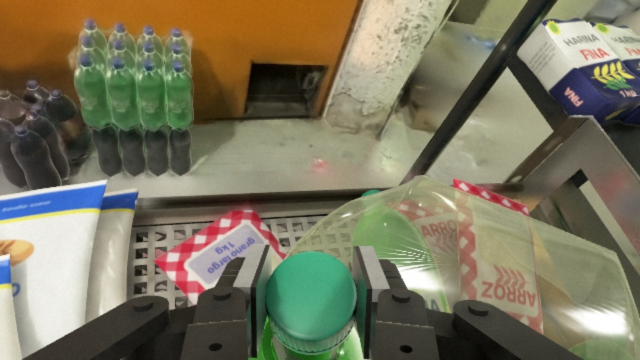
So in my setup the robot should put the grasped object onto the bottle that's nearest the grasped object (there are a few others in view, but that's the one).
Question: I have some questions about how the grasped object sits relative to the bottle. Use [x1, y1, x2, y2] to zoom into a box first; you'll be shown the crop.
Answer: [220, 210, 370, 360]
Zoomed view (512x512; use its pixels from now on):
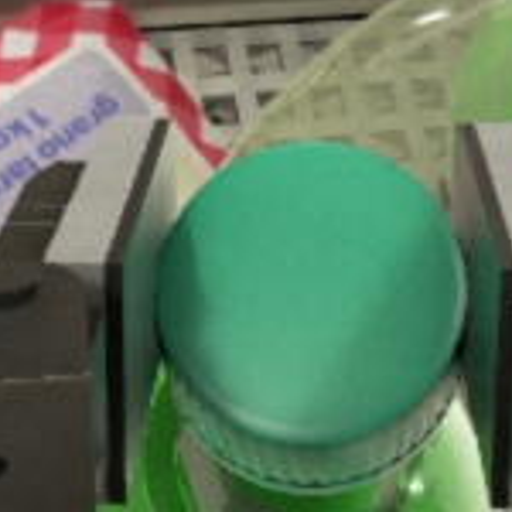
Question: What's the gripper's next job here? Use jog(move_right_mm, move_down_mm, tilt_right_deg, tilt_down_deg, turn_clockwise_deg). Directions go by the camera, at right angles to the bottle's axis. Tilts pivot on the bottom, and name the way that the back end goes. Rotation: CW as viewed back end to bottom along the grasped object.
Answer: jog(2.2, 5.2, 14, -3, 0)
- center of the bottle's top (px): (317,412)
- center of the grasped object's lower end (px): (315,335)
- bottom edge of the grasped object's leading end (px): (313,495)
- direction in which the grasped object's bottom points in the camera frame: [0.01, 0.57, 0.82]
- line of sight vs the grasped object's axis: 18°
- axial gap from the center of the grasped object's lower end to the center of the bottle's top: 8.1 mm
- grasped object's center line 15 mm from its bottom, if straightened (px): (350,280)
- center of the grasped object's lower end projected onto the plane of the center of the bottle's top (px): (297,362)
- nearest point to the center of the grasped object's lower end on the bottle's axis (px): (335,387)
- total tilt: 15°
